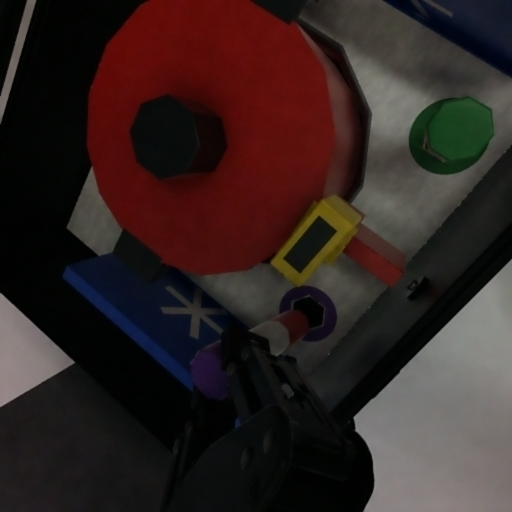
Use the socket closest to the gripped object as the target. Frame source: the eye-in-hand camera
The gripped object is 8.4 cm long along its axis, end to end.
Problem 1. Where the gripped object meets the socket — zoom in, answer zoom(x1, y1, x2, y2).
zoom(260, 270, 360, 370)
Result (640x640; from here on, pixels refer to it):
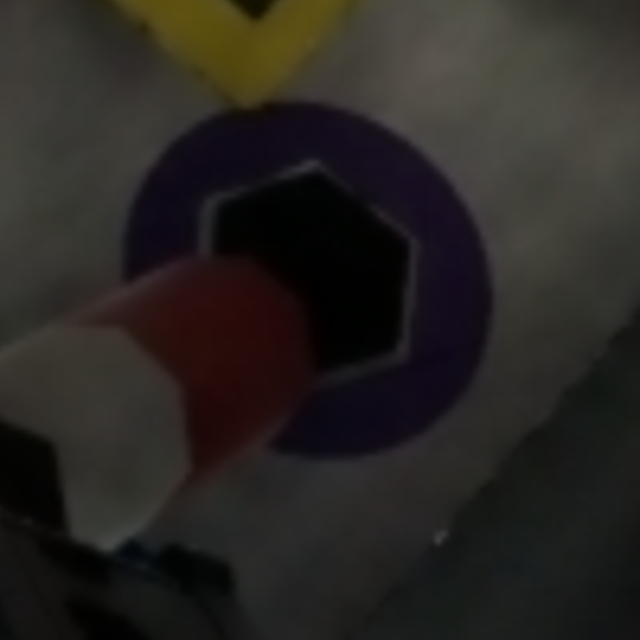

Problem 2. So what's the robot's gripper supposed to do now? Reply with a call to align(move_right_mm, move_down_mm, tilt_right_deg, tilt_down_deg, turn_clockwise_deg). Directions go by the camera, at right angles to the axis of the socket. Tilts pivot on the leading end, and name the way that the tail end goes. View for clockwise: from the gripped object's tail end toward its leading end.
align(2.1, -3.1, 10, 5, 0)
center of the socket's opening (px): [302, 282]
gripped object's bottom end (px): [271, 321]
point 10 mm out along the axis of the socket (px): [272, 324]
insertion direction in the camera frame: [0.37, -0.22, 0.90]
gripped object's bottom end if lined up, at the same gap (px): [296, 291]
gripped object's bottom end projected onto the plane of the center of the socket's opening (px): [277, 312]
